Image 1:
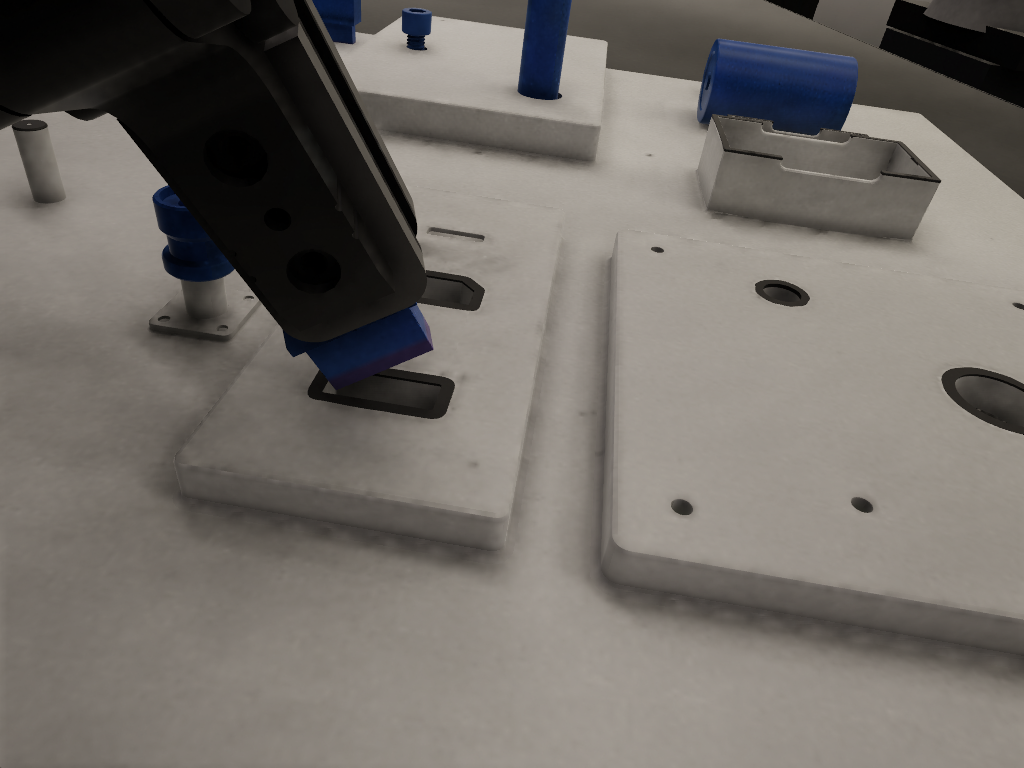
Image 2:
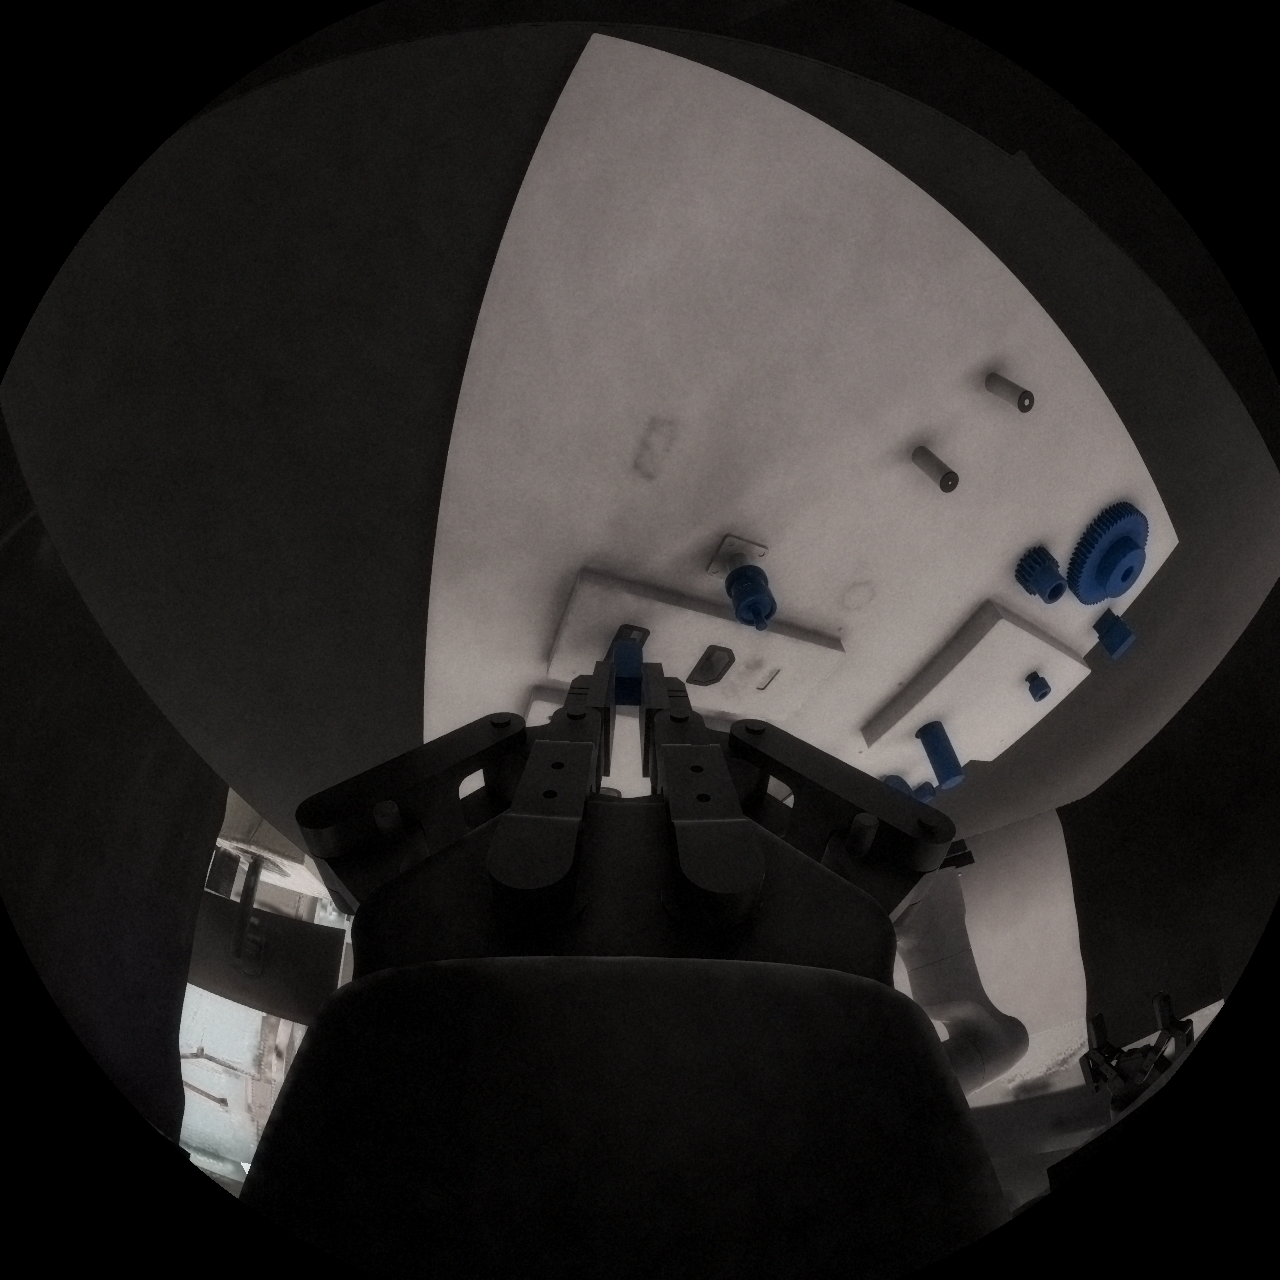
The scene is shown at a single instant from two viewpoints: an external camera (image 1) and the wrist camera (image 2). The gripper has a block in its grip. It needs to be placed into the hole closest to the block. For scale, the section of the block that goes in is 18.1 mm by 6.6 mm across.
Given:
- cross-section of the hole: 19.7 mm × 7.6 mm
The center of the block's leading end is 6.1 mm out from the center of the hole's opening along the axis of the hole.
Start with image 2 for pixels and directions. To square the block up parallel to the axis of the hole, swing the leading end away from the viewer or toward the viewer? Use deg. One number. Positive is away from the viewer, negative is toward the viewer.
-27
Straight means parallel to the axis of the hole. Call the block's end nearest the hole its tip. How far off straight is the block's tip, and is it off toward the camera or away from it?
27°, away from the camera
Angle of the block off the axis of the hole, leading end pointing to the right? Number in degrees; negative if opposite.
1
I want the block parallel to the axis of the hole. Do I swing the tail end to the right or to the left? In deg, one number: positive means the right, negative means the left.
1
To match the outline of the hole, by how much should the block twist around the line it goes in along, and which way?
Clockwise, 18°.
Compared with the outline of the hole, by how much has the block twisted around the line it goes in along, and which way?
Anticlockwise, 18°.
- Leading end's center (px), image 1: (383, 358)
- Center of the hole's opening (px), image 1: (382, 388)
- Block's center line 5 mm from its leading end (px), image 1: (369, 337)
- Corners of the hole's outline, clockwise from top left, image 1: (334, 366), (442, 384), (433, 410), (320, 392)
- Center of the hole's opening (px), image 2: (625, 648)
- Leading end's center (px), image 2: (627, 661)
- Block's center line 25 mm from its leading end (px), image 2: (628, 688)
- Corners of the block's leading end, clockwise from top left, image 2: (618, 637), (636, 637), (635, 683), (618, 683)
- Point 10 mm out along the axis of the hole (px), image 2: (626, 668)
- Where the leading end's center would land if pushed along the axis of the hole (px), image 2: (626, 649)
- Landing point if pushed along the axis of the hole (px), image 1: (383, 387)
